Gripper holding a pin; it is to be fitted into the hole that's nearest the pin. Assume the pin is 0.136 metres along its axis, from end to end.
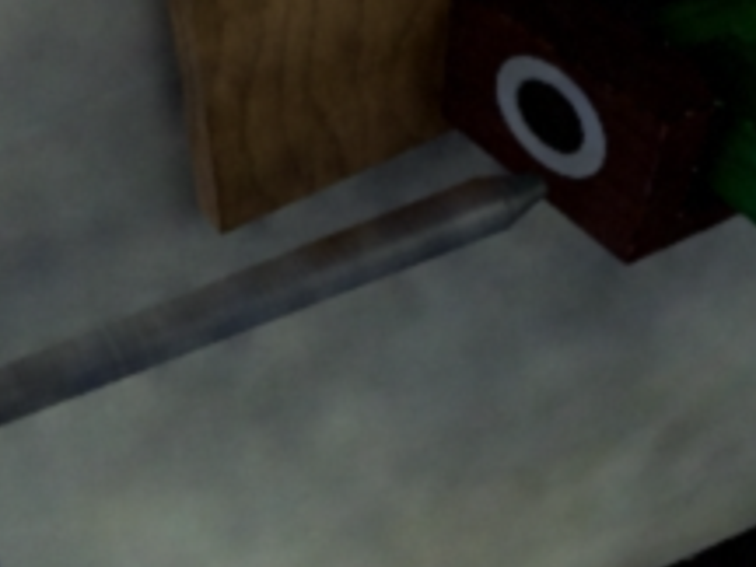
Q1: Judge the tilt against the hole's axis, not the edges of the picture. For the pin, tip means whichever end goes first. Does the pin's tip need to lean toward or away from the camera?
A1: It needs to lean away from the camera.
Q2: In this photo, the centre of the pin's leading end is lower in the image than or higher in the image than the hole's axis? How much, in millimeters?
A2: Lower, 8.6 mm
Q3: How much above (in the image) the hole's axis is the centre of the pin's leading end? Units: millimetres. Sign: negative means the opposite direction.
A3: -8.6
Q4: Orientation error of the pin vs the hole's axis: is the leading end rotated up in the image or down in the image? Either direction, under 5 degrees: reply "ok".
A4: ok
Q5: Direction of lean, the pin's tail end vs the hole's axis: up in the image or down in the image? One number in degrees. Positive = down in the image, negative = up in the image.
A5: -2.6
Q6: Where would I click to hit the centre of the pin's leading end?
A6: (540, 183)
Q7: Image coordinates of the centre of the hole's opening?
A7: (549, 116)
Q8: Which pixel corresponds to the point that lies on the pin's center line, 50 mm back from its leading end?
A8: (232, 304)
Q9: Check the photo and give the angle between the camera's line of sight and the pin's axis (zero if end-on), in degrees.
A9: 67.0 degrees
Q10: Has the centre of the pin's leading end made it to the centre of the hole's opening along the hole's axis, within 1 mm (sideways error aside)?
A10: No
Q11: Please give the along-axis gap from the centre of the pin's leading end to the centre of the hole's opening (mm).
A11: 7.8 mm
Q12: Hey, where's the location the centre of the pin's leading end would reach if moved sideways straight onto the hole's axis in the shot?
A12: (504, 136)
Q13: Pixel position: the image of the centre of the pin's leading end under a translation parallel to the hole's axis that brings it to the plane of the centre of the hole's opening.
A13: (586, 163)
